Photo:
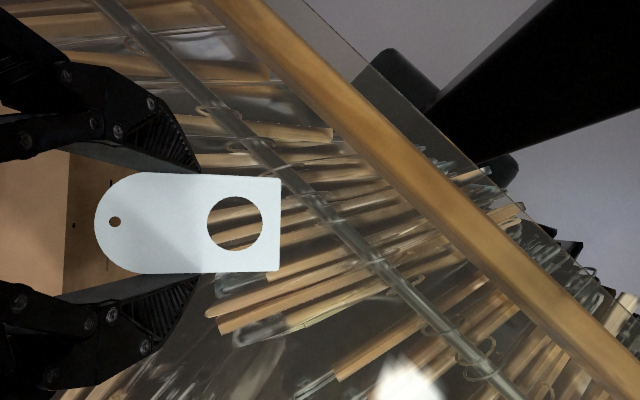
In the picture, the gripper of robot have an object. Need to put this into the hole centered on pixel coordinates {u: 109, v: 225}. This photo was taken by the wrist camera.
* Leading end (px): (94, 221)
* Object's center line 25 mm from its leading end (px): (152, 222)
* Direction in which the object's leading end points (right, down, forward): [-0.96, -0.03, -0.29]
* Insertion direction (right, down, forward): [-1.00, -0.01, -0.07]
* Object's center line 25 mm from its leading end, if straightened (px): (149, 222)
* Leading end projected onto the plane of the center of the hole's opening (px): (75, 221)
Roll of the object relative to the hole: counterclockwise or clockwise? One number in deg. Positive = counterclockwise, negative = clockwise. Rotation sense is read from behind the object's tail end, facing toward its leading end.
0
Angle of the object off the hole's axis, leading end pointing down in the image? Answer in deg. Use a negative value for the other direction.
0
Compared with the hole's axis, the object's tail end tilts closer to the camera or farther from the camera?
Farther
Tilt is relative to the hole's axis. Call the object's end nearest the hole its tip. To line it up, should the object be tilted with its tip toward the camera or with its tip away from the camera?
Tilt it 13° with its tip away from the camera.
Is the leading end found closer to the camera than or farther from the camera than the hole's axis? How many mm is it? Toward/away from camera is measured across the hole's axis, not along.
32.7 mm closer
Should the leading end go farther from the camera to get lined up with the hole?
Yes
